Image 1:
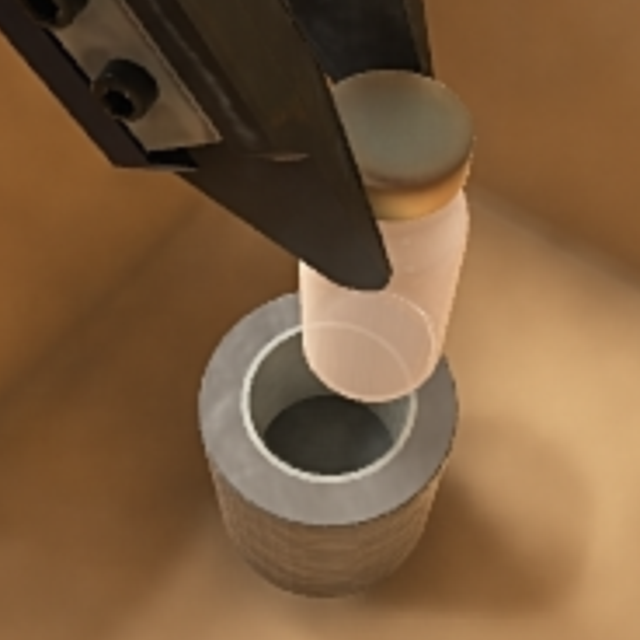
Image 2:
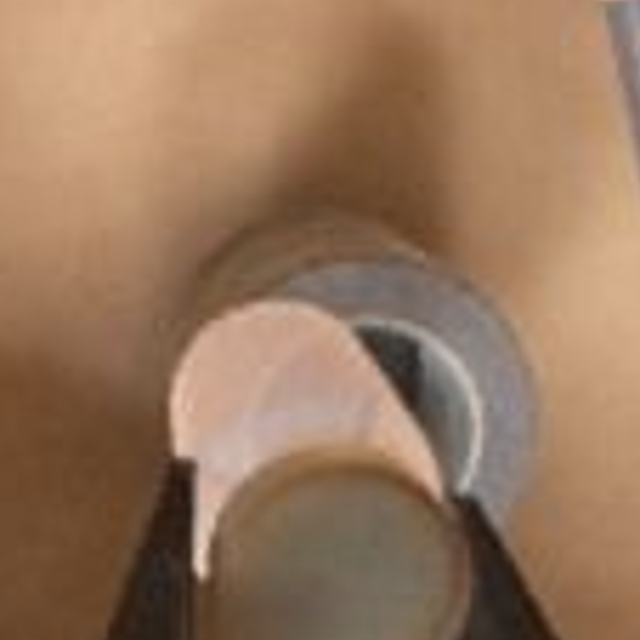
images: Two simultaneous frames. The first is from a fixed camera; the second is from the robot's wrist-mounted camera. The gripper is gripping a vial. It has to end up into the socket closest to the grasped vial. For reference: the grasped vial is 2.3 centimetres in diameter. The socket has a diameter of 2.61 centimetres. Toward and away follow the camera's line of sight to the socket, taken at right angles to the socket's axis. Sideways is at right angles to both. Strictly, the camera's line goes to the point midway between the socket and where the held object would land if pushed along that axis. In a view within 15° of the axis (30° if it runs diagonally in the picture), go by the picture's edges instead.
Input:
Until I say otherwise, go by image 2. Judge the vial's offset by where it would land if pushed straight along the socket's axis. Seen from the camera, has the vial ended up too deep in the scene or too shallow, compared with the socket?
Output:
Too shallow

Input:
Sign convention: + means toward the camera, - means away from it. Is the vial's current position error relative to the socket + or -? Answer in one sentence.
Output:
The error is +.

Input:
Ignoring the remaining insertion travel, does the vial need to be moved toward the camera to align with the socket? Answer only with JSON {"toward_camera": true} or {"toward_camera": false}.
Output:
{"toward_camera": false}

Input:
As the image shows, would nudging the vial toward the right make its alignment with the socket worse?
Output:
No

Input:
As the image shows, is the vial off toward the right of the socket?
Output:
No

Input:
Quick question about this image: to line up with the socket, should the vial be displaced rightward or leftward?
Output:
It should be displaced rightward.
